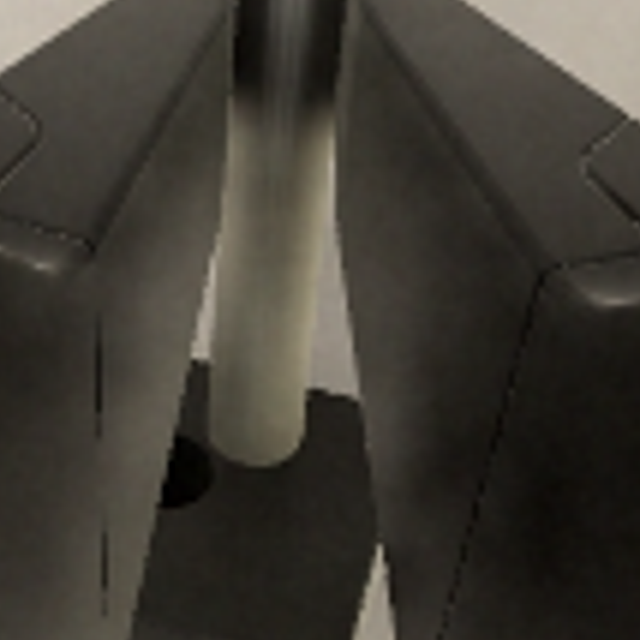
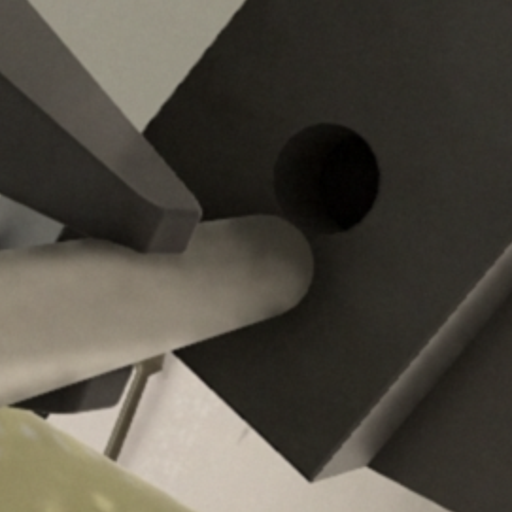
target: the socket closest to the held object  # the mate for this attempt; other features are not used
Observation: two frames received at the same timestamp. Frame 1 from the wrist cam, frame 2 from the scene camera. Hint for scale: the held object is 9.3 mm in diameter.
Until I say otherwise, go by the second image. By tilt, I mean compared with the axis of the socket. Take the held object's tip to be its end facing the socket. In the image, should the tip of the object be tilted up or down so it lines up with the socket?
down
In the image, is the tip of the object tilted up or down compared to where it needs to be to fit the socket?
up
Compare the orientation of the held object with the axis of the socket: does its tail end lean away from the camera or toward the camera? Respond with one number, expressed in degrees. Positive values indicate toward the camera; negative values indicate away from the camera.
6
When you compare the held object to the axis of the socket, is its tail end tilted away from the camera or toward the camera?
Toward
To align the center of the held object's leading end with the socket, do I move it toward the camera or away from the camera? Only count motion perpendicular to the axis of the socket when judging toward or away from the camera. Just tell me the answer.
Toward
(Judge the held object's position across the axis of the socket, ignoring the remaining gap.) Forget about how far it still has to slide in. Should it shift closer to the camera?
Yes
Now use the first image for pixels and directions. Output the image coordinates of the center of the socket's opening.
x=163, y=470
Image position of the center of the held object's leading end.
x=253, y=439
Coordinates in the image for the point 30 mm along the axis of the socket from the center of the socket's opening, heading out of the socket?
x=164, y=235
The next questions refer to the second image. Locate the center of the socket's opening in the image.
x=325, y=178
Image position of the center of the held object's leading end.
x=266, y=264
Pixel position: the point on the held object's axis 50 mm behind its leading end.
x=89, y=306
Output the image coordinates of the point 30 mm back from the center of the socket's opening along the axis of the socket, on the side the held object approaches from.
x=210, y=165
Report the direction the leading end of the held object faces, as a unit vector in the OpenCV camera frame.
[0.20, -0.02, 0.98]
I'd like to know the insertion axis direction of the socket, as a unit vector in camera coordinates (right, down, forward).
[0.30, 0.04, 0.95]
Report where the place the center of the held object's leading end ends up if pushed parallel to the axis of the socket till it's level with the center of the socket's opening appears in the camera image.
x=285, y=264
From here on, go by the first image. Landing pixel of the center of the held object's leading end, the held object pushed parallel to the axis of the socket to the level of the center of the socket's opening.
x=251, y=476
